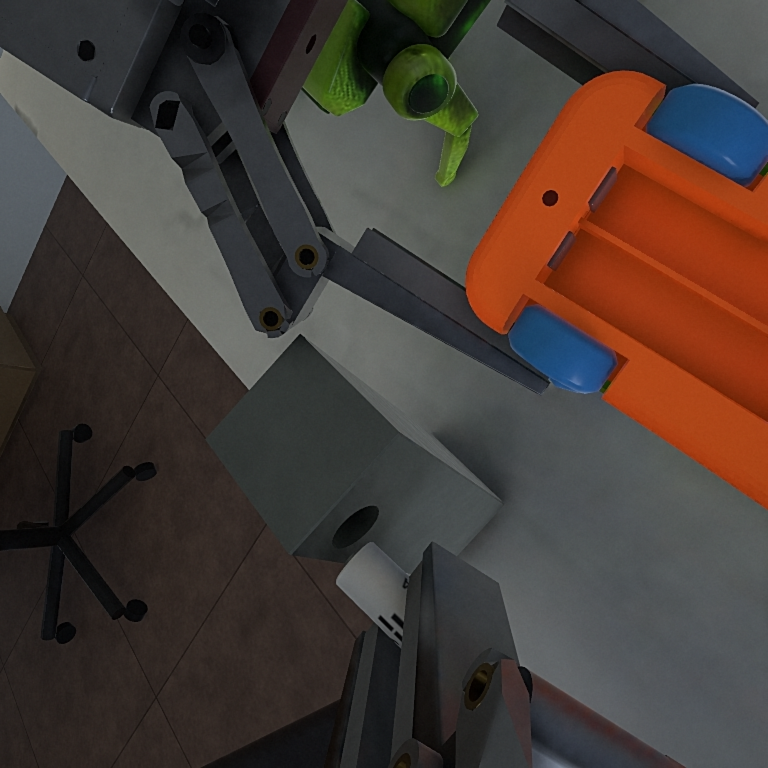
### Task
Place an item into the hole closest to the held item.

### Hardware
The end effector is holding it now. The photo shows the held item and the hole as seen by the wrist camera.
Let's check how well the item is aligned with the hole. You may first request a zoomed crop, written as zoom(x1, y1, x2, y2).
zoom(260, 460, 450, 650)
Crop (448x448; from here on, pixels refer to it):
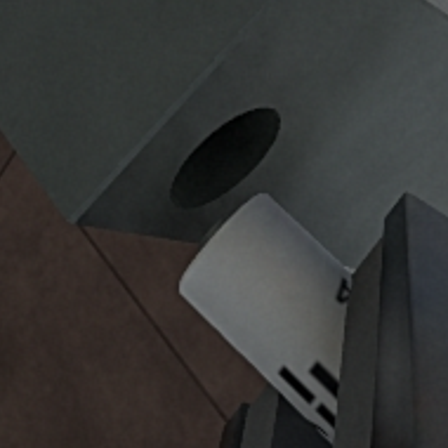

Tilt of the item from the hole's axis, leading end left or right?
Left

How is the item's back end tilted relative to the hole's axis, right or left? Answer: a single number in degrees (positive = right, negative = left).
7

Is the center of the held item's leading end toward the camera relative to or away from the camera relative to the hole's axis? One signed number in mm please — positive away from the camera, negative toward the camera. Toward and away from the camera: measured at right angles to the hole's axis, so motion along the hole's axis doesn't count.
4.3

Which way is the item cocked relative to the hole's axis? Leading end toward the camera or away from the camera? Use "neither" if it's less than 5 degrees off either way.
Toward

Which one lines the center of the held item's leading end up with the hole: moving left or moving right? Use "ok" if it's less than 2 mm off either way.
Right

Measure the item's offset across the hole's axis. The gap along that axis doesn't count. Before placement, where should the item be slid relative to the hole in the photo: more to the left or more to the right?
It should be slid more to the right.

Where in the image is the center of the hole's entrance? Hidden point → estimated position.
(226, 158)

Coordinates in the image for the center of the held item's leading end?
(212, 231)

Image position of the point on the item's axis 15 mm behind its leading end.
(313, 328)

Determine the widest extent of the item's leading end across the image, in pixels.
125 px

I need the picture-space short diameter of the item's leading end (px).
17 px

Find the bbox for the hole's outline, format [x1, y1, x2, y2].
[170, 107, 280, 209]

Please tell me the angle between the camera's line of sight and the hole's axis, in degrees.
66 degrees

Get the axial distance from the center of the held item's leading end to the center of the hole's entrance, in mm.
3.6 mm

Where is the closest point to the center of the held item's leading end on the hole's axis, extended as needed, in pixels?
(246, 182)

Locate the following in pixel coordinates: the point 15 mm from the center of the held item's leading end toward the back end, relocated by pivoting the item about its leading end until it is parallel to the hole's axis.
(296, 337)

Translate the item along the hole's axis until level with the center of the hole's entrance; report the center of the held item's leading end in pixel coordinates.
(193, 207)
